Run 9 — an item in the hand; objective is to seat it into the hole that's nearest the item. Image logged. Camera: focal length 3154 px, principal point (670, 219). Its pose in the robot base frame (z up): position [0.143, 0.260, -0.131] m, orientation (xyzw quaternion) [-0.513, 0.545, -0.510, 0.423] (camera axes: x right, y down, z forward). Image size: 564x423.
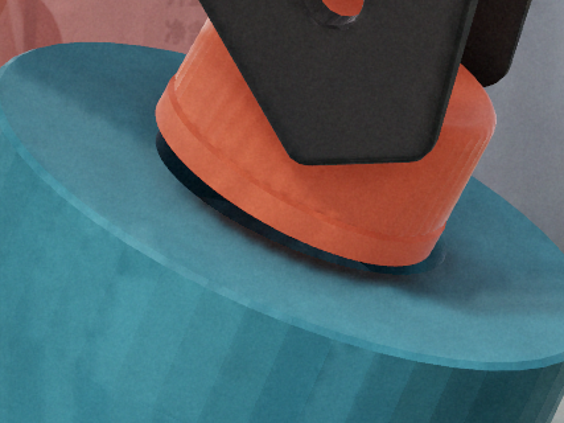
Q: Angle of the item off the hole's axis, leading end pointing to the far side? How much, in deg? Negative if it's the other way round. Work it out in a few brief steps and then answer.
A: If it were straight, the item would be seen about 71° from end-on
It's seen about 70° from end-on
Its rear end leans 71 - 70 = 1° to the near side, so its leading end points to the far side
Answer: 1
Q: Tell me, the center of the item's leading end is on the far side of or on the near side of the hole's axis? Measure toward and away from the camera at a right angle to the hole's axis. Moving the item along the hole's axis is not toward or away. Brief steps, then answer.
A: Leading end at (296, 176), hole at (302, 194)
Gap along the axis ≈ 3.7 mm
Pushed straight in, it lands at (283, 205)
Its miss has a component of 18.4 px to the near side
Scale that way ≈ 3.13 px/mm
Offset = 18.4 / 3.13 = 5.9 mm
Answer: near side
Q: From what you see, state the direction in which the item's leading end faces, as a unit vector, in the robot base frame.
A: [0.25, 0.41, -0.88]
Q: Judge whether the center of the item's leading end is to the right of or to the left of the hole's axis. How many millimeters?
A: left, 1.4 mm
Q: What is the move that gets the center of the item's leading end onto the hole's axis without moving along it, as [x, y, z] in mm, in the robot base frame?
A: [5.7, -2.0, 0.7]
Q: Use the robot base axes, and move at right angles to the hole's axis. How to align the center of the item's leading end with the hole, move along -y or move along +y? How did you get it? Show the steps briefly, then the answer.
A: Move right ≈ 1.4 mm, along [-0.05, -0.94, -0.35]
Move to the far side ≈ 5.9 mm, along [0.97, -0.12, 0.20]
y: 1.4 × -0.94 + 5.9 × -0.12 = -2.0 mm
Answer: -y
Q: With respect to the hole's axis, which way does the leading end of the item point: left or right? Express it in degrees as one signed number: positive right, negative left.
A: -5
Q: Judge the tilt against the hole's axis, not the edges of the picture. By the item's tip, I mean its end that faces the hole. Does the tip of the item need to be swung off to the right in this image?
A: Yes.
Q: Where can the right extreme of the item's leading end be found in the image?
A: (432, 248)
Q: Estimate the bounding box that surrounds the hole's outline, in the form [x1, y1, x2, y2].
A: [156, 117, 446, 274]
